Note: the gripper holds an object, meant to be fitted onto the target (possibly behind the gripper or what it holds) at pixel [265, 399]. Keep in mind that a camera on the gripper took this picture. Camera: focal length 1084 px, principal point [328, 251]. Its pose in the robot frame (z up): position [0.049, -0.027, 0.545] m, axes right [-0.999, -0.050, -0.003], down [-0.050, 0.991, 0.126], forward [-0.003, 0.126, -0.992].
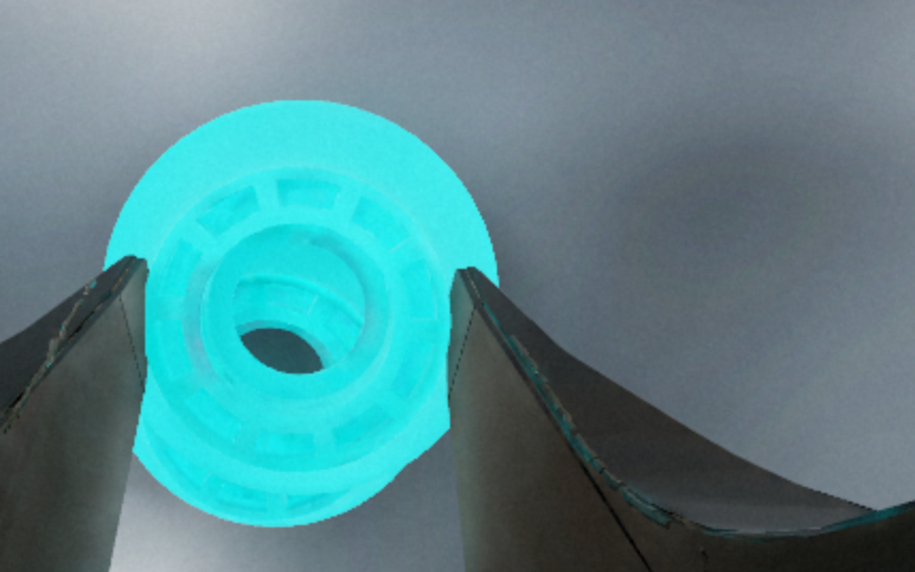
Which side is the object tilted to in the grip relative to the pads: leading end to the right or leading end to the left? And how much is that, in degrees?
0°
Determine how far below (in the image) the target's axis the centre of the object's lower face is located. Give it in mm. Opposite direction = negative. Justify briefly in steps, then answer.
Leading end at [300, 299], target at [265, 399]
Gap along the axis ≈ 4.2 mm
Pushed straight on, it lands at [301, 294]
Its miss has a component of 104.7 px toward the top of the picture
Scale that way ≈ 5.98 px/mm
Offset = 104.7 / 5.98 = 17.5 mm
Answer: -17.5
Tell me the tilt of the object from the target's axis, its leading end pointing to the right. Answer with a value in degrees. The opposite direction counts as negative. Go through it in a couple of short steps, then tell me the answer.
Leading end at [300, 299]
20 mm back along its center line: [297, 316]
If it were straight, that would be at [296, 323]
The difference has a component of 0.8 px to the right
At about 7.09 px/mm, that's 0.8 / 7.09 = 0.1 mm
Its back end leans asin(0.1 / 20) = 0° that way
Answer: 0
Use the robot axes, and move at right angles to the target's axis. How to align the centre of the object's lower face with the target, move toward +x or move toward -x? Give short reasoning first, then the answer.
Move to the right ≈ -5.9 mm, along [-1.00, -0.05, 0.00]
Move toward the bottom of the picture ≈ 17.5 mm, along [-0.05, 1.00, 0.00]
x: -5.9 × -1.0 + 17.5 × -0.05 = 5.0 mm
Answer: +x
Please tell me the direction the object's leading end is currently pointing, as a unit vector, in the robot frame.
[0.00, 0.05, -1.00]
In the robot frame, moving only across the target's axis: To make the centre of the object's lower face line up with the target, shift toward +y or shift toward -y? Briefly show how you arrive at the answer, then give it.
Move to the right ≈ -5.9 mm, along [-1.00, -0.05, 0.00]
Move toward the bottom of the picture ≈ 17.5 mm, along [-0.05, 1.00, 0.00]
y: -5.9 × -0.05 + 17.5 × 1.0 = 17.8 mm
Answer: +y
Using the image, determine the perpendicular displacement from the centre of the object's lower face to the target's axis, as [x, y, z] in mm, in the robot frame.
[5.0, 17.8, 0.0]
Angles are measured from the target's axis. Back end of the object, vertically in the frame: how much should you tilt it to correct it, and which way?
3°, down
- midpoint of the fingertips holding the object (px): [298, 251]
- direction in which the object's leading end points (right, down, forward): [0.00, -0.08, 1.00]
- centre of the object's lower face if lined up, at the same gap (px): [264, 406]
